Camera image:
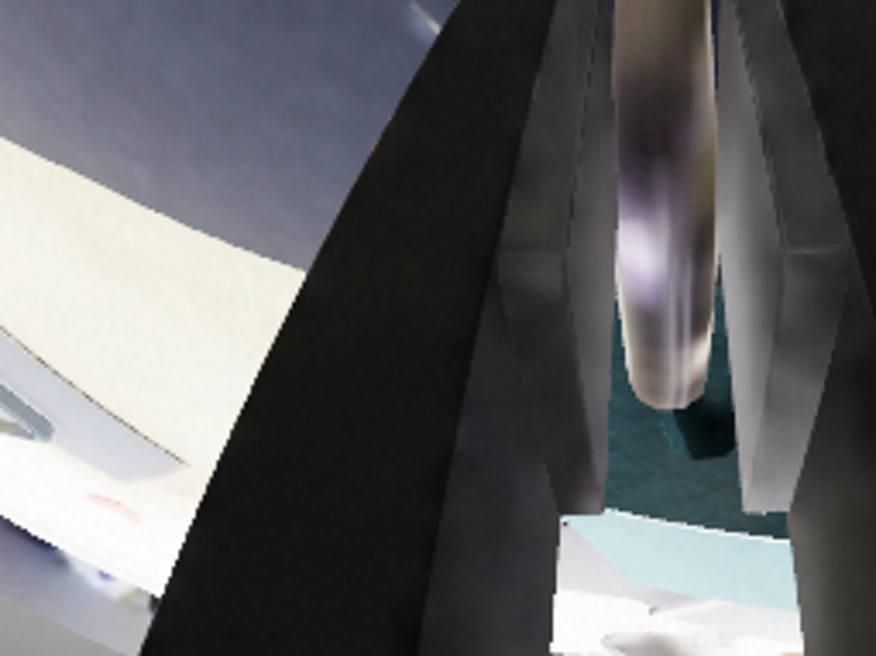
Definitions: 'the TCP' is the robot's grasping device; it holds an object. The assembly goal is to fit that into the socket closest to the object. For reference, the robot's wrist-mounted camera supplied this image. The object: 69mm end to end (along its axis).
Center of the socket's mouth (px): (706,419)
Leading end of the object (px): (668,377)
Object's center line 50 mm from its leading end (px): (663,99)
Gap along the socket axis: 11.3 mm
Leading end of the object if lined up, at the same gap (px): (695,386)
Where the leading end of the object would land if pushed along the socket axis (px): (681,410)
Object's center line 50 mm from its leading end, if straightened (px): (573,112)
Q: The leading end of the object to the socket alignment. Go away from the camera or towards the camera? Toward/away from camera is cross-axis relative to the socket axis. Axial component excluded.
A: Towards
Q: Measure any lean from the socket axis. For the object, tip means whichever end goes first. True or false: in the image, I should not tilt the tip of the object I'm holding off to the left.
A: True
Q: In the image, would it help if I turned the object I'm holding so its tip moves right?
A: Yes
